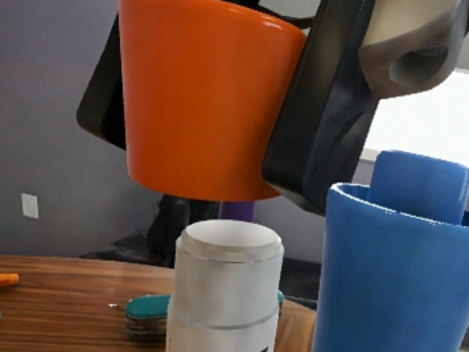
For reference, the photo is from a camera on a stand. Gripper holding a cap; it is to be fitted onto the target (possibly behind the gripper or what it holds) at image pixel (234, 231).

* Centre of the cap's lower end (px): (216, 177)
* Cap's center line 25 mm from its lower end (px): (220, 18)
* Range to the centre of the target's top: 8.1 cm
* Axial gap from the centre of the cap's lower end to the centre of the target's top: 14.5 mm
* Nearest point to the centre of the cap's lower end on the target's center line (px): (240, 170)
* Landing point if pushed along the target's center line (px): (211, 251)
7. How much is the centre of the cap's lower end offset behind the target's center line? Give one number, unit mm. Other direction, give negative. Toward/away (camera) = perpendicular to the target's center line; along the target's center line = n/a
-14.1
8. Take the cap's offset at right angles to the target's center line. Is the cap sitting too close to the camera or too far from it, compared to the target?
Too close
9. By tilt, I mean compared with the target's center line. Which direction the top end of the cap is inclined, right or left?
It is inclined to the left.
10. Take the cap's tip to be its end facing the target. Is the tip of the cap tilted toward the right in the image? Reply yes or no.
yes
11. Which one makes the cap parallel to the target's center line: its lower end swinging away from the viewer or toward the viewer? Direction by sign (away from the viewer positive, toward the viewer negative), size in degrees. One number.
-6
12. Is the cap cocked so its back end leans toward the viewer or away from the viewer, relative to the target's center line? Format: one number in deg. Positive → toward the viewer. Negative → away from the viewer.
6
